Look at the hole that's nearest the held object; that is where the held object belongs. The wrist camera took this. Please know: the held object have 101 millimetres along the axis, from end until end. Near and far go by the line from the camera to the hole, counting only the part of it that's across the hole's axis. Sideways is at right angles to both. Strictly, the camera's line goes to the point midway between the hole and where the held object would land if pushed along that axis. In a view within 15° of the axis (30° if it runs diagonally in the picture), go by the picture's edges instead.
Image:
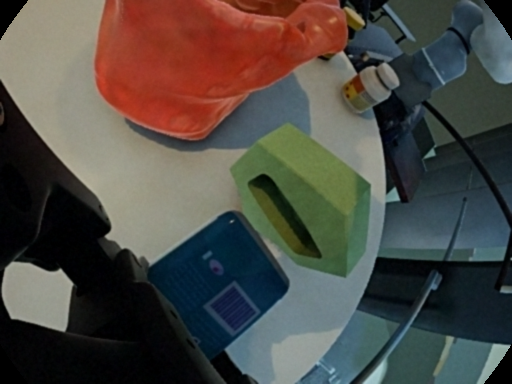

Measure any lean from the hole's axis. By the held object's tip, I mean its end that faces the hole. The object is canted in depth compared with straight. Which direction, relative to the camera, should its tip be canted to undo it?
Toward the camera
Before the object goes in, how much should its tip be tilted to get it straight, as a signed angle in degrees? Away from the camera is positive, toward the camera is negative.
-5°
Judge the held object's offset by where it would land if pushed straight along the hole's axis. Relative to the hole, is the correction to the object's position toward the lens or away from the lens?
Away from the lens
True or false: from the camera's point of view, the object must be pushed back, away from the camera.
True
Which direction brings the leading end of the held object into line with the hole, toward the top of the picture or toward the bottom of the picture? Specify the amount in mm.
Up, 2.6 mm
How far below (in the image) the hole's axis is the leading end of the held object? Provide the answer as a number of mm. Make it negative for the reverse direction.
2.6
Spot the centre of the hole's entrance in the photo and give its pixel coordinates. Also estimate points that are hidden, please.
(282, 219)
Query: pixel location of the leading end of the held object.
(257, 247)
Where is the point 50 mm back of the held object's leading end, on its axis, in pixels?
(190, 302)
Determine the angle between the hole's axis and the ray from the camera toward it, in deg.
66°
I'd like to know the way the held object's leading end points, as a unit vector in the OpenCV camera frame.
[0.72, -0.52, 0.46]
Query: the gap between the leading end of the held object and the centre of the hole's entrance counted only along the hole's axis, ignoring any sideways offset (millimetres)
25.4 mm
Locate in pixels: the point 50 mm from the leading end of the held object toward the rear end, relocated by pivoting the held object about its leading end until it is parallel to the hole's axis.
(191, 302)
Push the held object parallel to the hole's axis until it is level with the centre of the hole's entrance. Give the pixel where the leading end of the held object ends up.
(287, 221)
